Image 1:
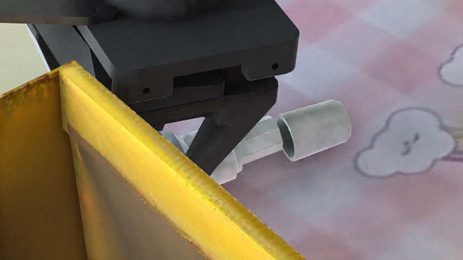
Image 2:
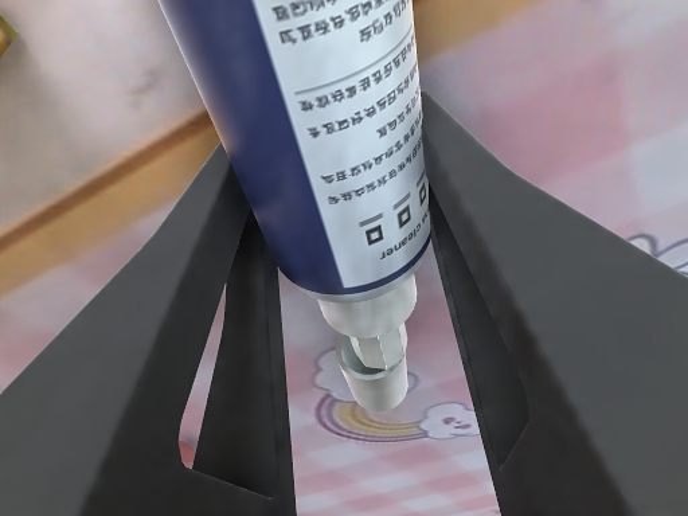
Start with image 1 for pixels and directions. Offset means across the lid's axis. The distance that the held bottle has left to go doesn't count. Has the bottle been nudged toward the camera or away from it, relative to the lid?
Away from it

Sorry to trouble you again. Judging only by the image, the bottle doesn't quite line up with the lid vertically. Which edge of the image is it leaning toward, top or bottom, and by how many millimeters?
Top, 3.2 mm

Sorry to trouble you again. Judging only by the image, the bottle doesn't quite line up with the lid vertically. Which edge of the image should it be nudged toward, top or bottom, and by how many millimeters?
Bottom, 3.2 mm
